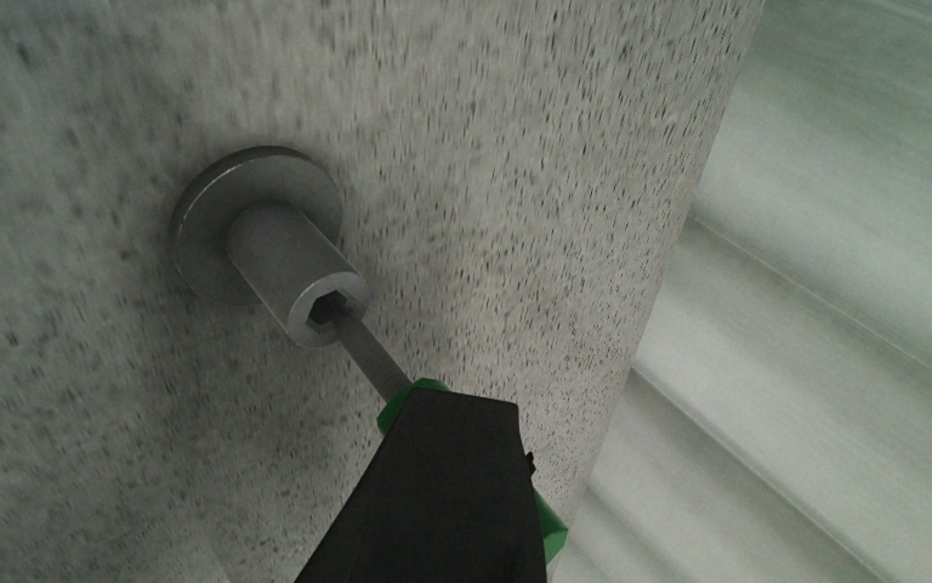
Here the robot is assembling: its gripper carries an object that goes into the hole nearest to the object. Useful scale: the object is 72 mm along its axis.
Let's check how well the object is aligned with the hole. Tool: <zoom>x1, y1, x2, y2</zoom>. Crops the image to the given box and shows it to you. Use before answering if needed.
<zoom>270, 230, 420, 380</zoom>
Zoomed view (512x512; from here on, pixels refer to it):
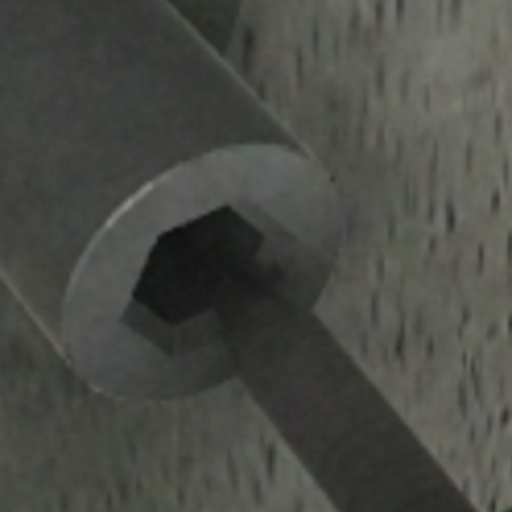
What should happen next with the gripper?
Shift the object 1.7 mm nearer to the camera. Then push it straight in.
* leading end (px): (230, 287)
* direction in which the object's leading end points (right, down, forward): [-0.59, -0.59, 0.55]
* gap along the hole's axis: 0.4 mm
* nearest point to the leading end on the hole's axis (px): (212, 281)
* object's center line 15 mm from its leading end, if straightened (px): (345, 421)
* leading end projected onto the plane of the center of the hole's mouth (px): (227, 284)
